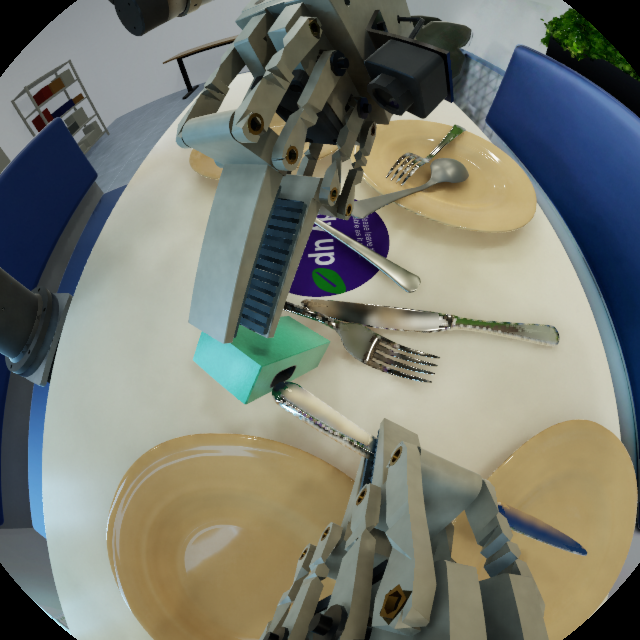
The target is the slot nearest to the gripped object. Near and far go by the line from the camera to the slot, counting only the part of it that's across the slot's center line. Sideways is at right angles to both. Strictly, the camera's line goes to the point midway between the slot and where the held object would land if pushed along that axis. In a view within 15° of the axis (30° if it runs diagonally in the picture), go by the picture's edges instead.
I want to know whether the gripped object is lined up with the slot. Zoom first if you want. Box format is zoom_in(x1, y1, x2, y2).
zoom_in(210, 320, 420, 530)
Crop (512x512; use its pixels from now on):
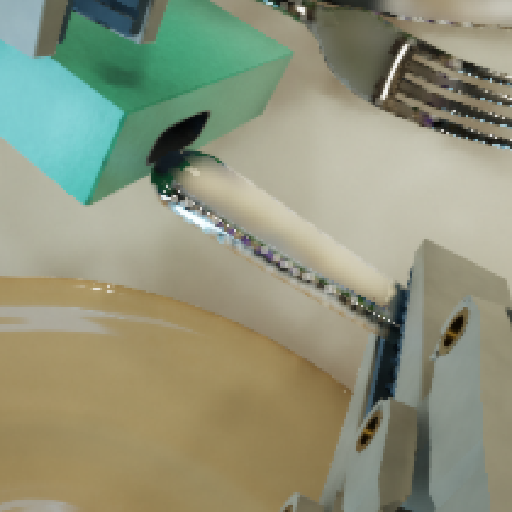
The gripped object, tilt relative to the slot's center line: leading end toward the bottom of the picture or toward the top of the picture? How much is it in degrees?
0°
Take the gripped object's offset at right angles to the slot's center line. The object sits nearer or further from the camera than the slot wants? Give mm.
Nearer, 3 mm.
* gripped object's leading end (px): (162, 160)
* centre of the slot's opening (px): (180, 135)
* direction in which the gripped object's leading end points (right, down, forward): [-0.82, -0.49, 0.29]
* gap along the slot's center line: 1 mm
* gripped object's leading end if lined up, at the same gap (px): (184, 138)
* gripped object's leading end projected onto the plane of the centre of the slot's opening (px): (159, 157)
